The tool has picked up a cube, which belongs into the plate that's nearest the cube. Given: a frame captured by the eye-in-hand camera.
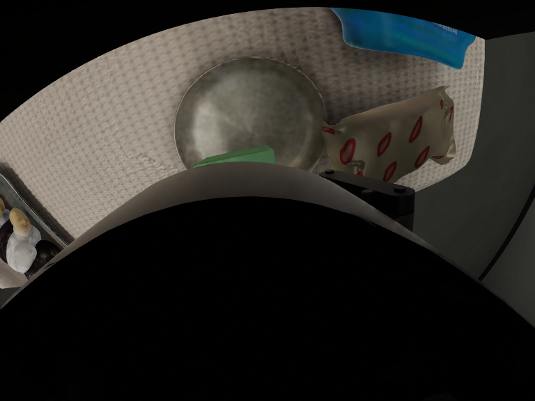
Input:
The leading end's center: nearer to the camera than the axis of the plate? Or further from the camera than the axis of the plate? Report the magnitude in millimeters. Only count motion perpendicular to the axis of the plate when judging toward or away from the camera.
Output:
24.9 mm further
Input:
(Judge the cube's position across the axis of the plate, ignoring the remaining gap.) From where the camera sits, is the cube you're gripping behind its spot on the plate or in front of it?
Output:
Behind
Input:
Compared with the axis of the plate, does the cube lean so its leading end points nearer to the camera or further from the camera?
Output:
Further
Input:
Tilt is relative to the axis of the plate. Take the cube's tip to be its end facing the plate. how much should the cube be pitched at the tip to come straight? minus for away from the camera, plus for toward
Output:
+20°
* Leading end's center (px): (242, 180)
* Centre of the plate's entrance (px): (252, 136)
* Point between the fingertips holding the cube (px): (242, 191)
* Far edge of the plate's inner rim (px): (259, 198)
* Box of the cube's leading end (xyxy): [205, 144, 276, 214]
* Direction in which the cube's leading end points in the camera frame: [-0.10, -0.30, 0.95]
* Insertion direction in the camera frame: [-0.13, -0.61, 0.79]
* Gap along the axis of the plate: 28.4 mm
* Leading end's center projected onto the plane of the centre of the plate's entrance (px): (240, 163)
